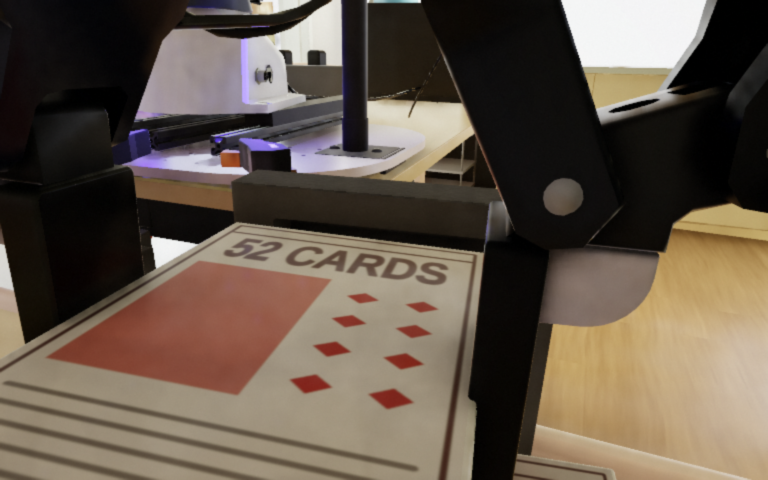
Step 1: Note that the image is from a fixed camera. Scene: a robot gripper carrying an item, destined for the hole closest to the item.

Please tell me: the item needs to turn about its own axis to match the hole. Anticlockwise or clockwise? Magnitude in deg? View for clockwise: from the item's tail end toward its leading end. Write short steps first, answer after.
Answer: Across its leading end, its midline runs from (237, 253) to (484, 287)
Matched to the hole, that would run from (237, 255) to (484, 285)
So it's rolled about 1° clockwise
Final answer: Anticlockwise, 1°

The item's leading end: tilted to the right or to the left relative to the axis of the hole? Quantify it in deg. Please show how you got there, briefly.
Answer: Leading end at (354, 269)
50 mm back along its center line: (270, 383)
If it were straight, that would be at (273, 388)
The difference has a component of 2.4 px to the left
At about 5.79 px/mm, that's 2.4 / 5.79 = 0.4 mm
Its tail end leans asin(0.4 / 50) = 0° that way
Final answer: 0°

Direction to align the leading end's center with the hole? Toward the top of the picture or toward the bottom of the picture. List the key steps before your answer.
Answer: Leading end at (354, 269), hole at (378, 258)
Gap along the axis ≈ 21.1 mm
Pushed straight in, it lands at (373, 241)
Its miss has a component of 16.7 px toward the top of the picture
Scale that way ≈ 3.16 px/mm
Offset = 16.7 / 3.16 = 5.3 mm
Final answer: Down

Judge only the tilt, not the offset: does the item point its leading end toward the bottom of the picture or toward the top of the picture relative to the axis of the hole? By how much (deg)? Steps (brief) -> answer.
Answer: Leading end at (354, 269)
50 mm back along its center line: (270, 383)
If it were straight, that would be at (273, 388)
The difference has a component of 4.8 px toward the top of the picture
At about 5.19 px/mm, that's 4.8 / 5.19 = 0.9 mm
Its tail end leans asin(0.9 / 50) = 1° that way, so its leading end points toward the bottom of the picture
Final answer: Down, 1°

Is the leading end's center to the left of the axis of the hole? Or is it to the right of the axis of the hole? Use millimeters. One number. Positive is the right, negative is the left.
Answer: -1.3
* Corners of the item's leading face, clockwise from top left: (235, 220), (489, 252), (480, 320), (238, 284)
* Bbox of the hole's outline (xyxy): [272, 218, 494, 300]
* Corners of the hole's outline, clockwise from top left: (272, 218), (494, 240), (487, 300), (275, 274)
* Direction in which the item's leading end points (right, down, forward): [0.22, -0.32, 0.92]
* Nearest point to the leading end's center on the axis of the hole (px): (360, 288)
